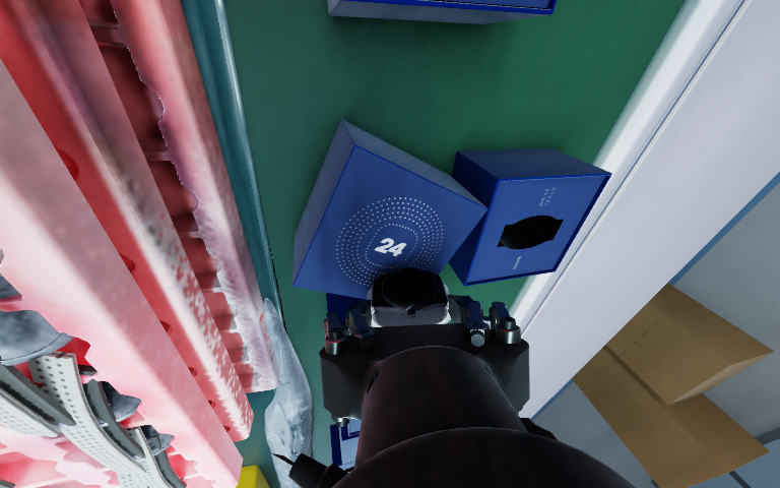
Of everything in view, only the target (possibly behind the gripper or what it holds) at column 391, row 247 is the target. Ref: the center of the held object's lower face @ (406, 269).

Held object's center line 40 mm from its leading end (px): (410, 306)
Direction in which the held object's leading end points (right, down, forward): [-0.03, -0.63, 0.78]
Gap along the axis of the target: 7 mm
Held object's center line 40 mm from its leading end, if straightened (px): (422, 304)
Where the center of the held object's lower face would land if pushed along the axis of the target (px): (404, 264)

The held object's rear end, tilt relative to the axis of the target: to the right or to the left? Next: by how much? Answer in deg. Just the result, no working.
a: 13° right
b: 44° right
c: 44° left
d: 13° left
d

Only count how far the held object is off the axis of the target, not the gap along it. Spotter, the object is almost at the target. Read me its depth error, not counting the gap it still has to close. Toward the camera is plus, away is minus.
-24 mm
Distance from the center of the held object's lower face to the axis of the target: 24 mm
